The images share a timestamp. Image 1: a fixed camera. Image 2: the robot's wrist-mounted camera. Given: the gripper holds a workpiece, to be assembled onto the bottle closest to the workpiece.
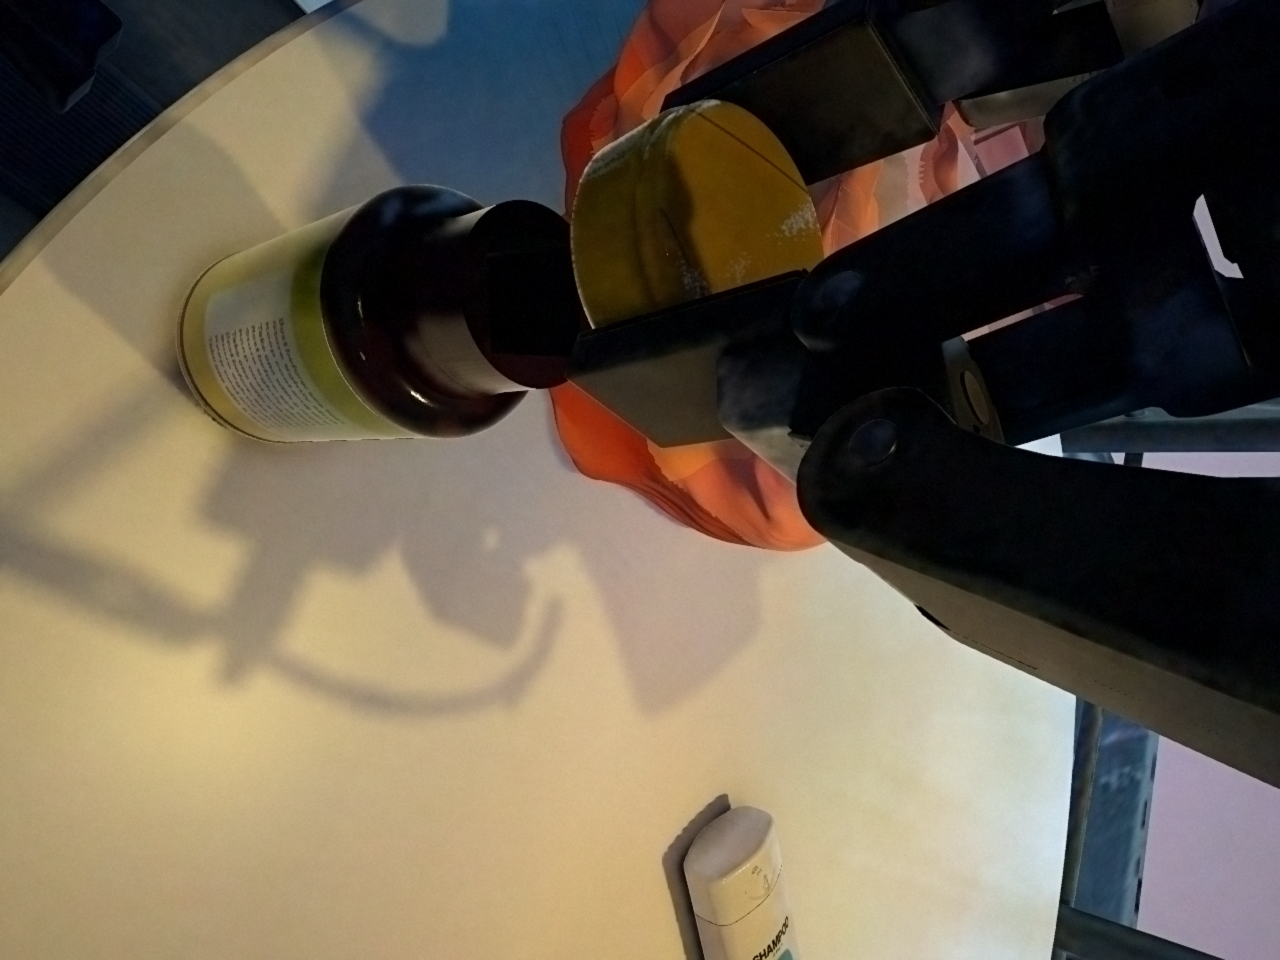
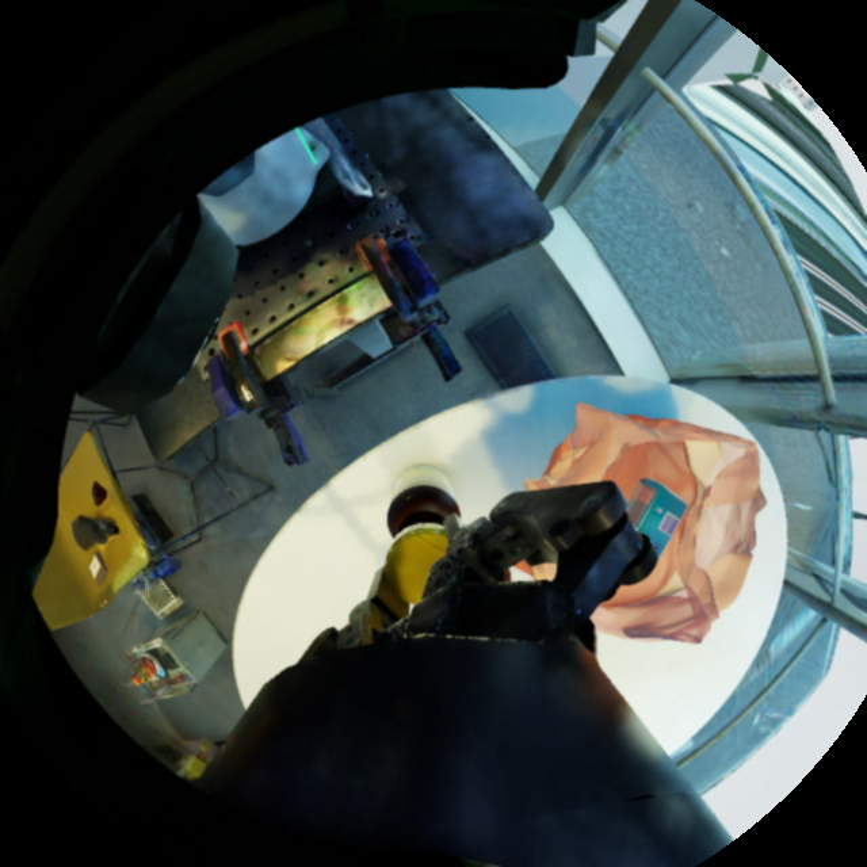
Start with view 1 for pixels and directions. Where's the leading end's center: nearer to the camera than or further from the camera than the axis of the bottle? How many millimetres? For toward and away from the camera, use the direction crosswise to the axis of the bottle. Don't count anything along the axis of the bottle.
0.5 mm further

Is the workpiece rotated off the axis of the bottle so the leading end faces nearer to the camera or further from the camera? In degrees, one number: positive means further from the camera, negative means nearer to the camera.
-0.1
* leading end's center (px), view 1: (668, 271)
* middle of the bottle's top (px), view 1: (536, 296)
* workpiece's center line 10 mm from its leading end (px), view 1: (720, 253)
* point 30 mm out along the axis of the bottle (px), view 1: (665, 269)
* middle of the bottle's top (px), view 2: (424, 536)
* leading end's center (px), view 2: (426, 559)
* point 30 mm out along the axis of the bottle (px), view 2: (425, 559)
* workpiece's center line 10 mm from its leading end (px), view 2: (427, 567)
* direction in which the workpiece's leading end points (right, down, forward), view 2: [-0.05, -0.01, 1.00]
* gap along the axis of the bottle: 30.1 mm
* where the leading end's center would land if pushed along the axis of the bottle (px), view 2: (425, 537)
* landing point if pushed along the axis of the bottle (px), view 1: (538, 297)

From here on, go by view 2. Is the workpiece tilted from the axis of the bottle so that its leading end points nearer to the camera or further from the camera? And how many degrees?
5.5° further

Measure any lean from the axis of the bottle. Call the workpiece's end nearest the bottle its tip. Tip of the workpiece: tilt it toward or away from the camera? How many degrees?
Toward, 5.5°
